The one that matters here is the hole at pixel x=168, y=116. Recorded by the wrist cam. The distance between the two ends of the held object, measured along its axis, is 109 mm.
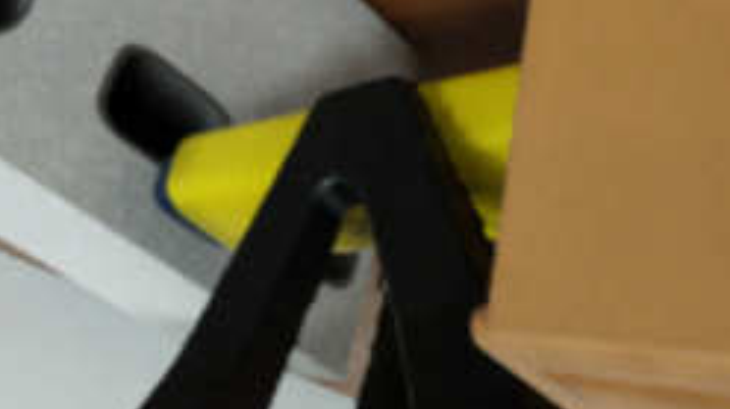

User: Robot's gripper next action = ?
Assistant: Swing the held object's back end 4° toward the bottom of the picture and 5° toward the viewer, pivoting on its leading end. Move the held object 14.3 mm toward the top of the picture. Then push it straight in.
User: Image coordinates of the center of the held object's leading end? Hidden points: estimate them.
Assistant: (190, 202)
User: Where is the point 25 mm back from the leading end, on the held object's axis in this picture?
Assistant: (308, 185)
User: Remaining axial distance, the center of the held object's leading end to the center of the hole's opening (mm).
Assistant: 4.6 mm
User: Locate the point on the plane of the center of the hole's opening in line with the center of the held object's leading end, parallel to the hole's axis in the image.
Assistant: (173, 203)
